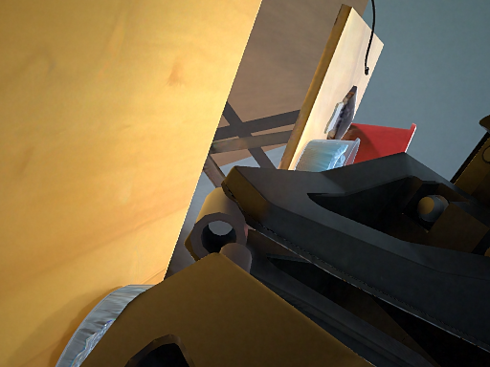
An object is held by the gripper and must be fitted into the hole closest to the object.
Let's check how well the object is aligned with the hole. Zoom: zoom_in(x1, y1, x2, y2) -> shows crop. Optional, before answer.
zoom_in(170, 150, 320, 300)
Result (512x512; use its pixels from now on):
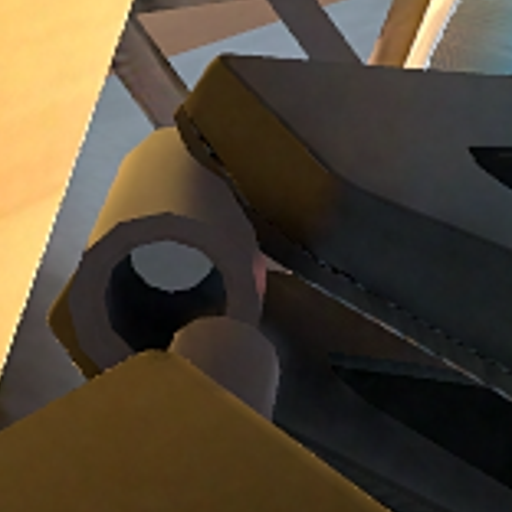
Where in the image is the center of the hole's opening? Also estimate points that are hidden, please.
[165, 305]
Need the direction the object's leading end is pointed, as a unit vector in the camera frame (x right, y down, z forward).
[0.16, -0.48, 0.86]
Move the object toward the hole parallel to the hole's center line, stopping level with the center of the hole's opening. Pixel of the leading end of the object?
[231, 311]
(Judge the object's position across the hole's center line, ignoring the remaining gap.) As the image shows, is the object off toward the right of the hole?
Yes
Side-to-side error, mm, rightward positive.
2.9 mm
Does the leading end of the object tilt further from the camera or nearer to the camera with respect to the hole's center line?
Nearer
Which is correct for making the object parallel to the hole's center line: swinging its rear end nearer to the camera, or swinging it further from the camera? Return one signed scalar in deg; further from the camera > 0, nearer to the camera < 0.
-20
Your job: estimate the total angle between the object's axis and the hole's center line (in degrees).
21
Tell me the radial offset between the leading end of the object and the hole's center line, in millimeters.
3.0
